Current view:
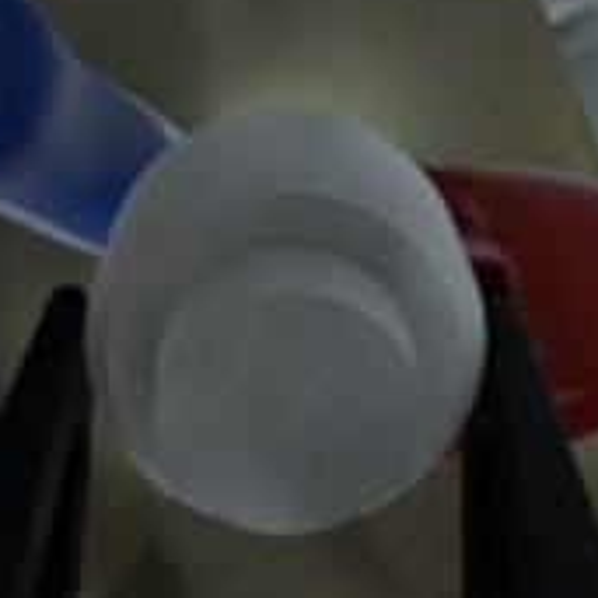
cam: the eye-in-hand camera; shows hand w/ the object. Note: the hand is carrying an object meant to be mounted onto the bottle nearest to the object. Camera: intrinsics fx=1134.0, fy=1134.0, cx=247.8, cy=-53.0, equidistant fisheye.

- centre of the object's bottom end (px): [283, 292]
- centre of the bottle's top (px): [379, 301]
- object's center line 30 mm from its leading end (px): [285, 404]
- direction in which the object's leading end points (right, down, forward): [0.02, -0.08, 1.00]
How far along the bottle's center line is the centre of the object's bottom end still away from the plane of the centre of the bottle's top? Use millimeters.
Unclear from nearly end-on: probably 9 to 25 mm. A side view would help.
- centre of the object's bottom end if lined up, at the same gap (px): [368, 292]
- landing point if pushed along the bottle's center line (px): [302, 301]
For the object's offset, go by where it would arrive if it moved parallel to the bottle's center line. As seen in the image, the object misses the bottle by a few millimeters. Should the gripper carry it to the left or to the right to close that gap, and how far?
To the right, 10.5 mm
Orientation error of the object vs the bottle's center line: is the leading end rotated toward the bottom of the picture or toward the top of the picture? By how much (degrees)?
up, 27 degrees
